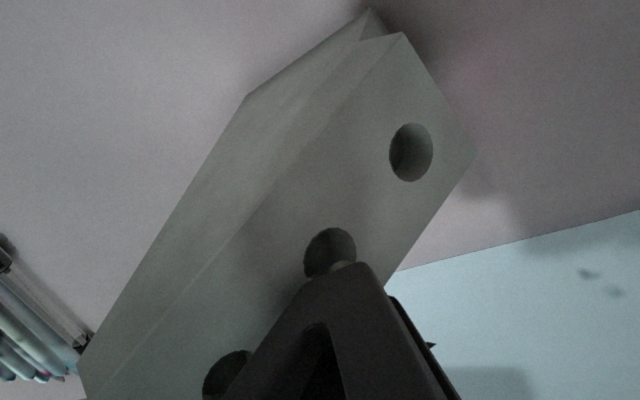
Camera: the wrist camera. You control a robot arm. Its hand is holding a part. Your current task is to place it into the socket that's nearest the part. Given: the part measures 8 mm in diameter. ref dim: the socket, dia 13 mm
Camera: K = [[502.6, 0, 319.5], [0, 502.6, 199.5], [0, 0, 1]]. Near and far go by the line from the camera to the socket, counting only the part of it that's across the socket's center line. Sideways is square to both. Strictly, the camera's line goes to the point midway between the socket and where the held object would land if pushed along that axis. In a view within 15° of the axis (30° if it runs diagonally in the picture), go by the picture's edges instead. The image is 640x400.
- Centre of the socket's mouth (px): (330, 258)
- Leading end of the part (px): (340, 278)
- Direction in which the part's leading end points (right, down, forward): [-0.42, -0.26, 0.87]
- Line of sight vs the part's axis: 36.8°
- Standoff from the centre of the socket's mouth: 1.1 mm
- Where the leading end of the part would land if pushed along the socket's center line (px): (337, 276)

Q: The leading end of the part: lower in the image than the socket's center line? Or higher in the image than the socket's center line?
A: Lower

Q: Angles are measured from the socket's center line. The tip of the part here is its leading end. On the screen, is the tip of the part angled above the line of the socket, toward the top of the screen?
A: Yes

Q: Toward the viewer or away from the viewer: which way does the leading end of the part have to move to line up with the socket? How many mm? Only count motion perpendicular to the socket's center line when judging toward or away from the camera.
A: Toward, 3.3 mm

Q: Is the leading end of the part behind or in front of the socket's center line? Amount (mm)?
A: Behind, 3.3 mm
